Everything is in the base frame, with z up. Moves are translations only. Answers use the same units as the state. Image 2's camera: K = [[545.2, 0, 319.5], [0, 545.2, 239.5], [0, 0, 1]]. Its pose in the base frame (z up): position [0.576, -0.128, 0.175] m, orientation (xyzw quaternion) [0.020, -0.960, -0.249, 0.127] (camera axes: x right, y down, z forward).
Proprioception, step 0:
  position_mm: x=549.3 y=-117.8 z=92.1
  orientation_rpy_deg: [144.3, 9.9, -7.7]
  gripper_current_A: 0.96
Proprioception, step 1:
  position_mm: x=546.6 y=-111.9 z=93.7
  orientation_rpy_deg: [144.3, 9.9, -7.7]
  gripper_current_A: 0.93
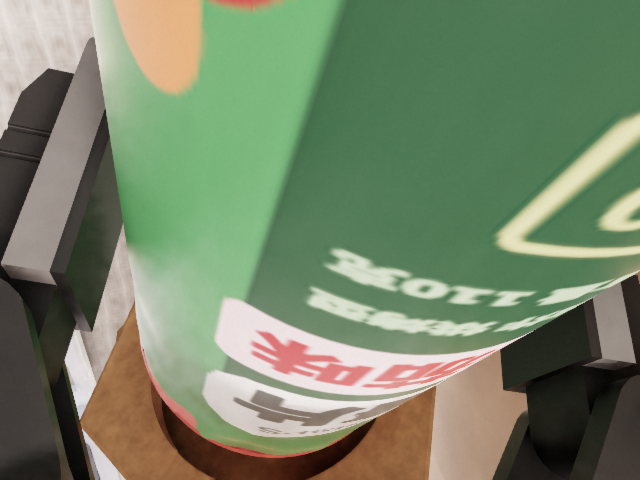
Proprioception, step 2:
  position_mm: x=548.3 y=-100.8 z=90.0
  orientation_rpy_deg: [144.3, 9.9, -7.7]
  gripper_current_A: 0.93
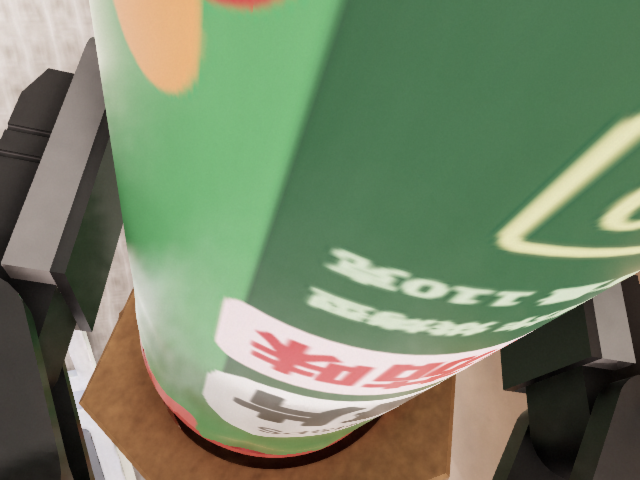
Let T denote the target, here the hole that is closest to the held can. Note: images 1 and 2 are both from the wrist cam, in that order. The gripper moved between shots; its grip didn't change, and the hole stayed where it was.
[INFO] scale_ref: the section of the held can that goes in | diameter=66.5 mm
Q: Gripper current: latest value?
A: 0.93 A
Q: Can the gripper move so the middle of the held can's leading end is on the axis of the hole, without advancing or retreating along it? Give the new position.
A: x=548.2 y=-101.1 z=89.4
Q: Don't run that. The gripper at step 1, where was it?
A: x=546.6 y=-111.9 z=93.7
